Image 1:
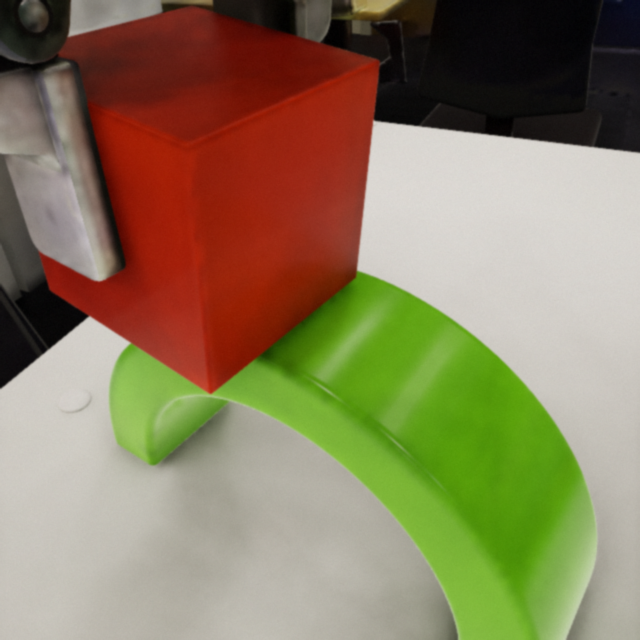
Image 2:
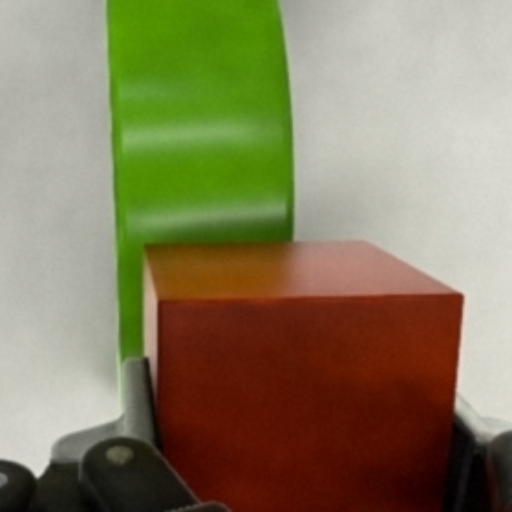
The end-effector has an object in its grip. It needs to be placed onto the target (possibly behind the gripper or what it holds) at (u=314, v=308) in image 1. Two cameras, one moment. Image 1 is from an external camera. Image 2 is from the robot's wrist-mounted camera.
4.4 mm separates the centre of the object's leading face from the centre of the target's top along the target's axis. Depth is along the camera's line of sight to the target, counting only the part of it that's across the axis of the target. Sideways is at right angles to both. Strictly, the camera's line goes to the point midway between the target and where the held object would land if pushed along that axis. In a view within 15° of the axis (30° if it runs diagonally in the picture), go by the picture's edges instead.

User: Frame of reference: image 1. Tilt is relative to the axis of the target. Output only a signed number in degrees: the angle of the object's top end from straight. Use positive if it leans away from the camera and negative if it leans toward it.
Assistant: -4
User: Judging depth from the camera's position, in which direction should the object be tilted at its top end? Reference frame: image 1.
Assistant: Away from the camera's position
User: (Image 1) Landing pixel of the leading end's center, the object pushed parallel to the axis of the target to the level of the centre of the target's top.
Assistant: (211, 299)
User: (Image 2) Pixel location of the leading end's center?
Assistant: (252, 348)
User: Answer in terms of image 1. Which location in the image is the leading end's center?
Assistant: (208, 284)
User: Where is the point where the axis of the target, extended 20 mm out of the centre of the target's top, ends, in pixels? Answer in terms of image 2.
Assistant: (218, 278)
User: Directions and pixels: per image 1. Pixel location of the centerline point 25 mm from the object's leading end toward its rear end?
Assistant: (202, 188)
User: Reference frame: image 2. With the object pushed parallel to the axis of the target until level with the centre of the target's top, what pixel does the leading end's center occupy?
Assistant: (249, 341)
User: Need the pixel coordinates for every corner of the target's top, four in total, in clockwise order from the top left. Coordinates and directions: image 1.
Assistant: (216, 336), (321, 255), (404, 283), (305, 377)
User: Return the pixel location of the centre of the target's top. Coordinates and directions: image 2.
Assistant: (206, 249)
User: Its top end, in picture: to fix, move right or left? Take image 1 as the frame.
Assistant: left
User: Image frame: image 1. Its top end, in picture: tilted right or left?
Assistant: right
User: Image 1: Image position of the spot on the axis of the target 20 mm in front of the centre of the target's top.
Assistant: (310, 232)
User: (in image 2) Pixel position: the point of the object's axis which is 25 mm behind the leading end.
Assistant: (274, 386)
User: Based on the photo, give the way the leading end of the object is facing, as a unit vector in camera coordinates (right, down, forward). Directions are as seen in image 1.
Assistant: [-0.06, 0.76, 0.65]
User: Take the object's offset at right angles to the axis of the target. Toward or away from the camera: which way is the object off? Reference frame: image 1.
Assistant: Away from the camera
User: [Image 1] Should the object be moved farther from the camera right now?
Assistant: No
